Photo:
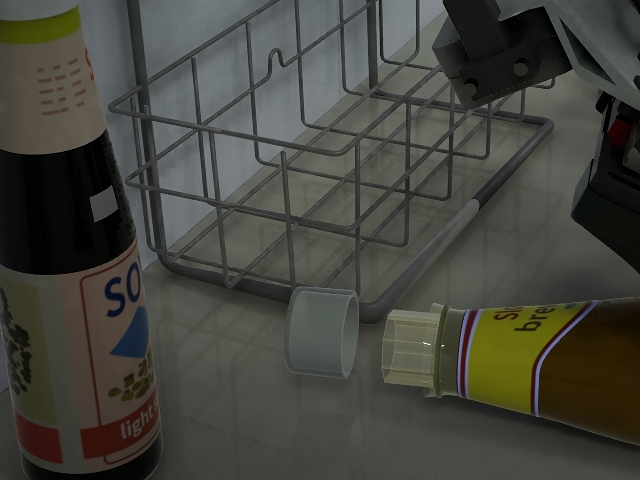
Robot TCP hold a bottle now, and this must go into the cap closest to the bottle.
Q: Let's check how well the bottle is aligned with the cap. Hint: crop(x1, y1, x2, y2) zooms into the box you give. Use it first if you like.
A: crop(290, 130, 640, 480)
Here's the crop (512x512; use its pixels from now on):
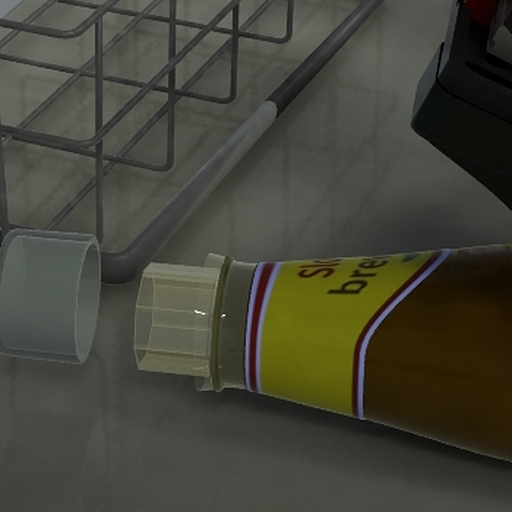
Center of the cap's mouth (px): [88, 299]
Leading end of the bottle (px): [144, 315]
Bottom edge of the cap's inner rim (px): [82, 356]
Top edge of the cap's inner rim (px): [93, 242]
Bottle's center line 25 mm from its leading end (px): [246, 325]
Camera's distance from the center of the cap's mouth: 51.3 cm
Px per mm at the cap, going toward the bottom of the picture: 4.1
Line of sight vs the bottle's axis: 80 degrees
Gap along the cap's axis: 14.1 mm
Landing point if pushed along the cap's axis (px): [87, 310]
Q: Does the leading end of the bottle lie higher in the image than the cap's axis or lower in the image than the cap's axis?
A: Lower
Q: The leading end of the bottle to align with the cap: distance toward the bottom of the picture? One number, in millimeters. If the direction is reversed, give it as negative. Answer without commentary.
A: -2.6
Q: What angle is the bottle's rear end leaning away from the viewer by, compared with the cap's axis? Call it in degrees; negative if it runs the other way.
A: -1
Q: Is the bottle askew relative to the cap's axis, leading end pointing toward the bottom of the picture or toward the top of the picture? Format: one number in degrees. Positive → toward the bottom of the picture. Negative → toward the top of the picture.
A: 0
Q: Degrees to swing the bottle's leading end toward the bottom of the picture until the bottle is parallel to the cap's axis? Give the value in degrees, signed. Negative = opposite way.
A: 0
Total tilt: 1 degree
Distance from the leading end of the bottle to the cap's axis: 2.9 mm
